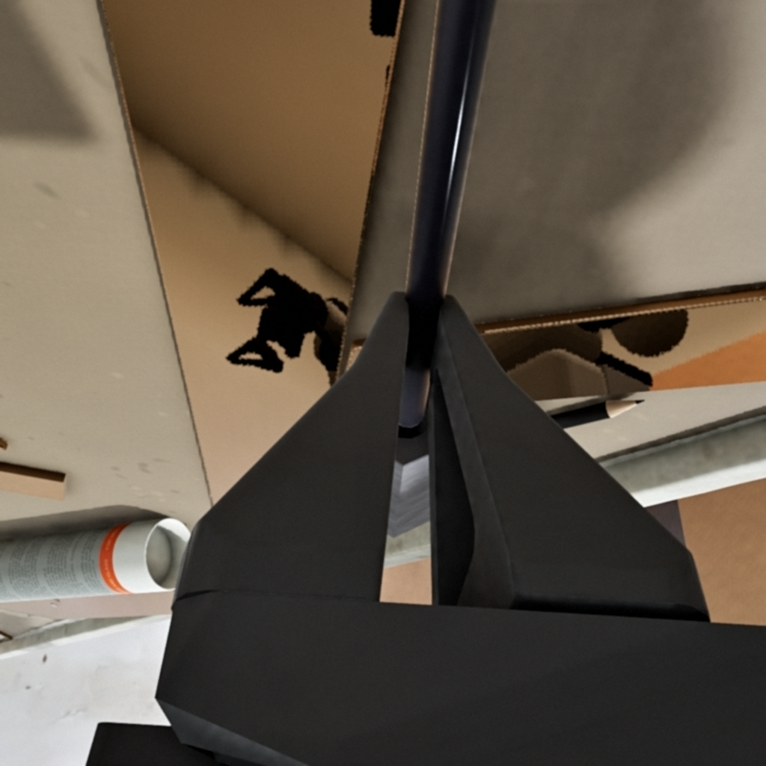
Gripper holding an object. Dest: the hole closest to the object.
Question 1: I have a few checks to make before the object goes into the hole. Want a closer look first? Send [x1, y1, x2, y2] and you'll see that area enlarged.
[330, 310, 500, 480]
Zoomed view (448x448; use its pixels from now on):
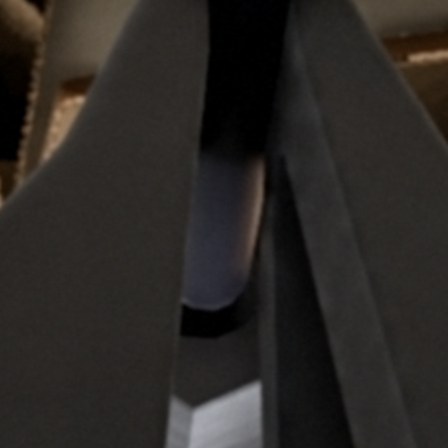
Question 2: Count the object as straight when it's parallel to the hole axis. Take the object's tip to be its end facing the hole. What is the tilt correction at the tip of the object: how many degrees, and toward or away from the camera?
8.0° away from the camera
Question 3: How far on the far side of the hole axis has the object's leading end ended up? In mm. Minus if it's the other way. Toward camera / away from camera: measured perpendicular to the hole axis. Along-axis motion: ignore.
-1.8
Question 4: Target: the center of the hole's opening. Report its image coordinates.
x=201, y=281
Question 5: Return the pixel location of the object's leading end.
x=204, y=282
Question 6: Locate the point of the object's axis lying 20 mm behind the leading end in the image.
x=224, y=141
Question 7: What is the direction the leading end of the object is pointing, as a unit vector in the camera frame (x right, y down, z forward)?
[-0.05, 0.60, 0.80]
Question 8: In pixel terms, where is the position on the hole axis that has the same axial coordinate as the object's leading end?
x=204, y=263
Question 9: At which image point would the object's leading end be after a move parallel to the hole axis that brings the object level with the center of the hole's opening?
x=202, y=300
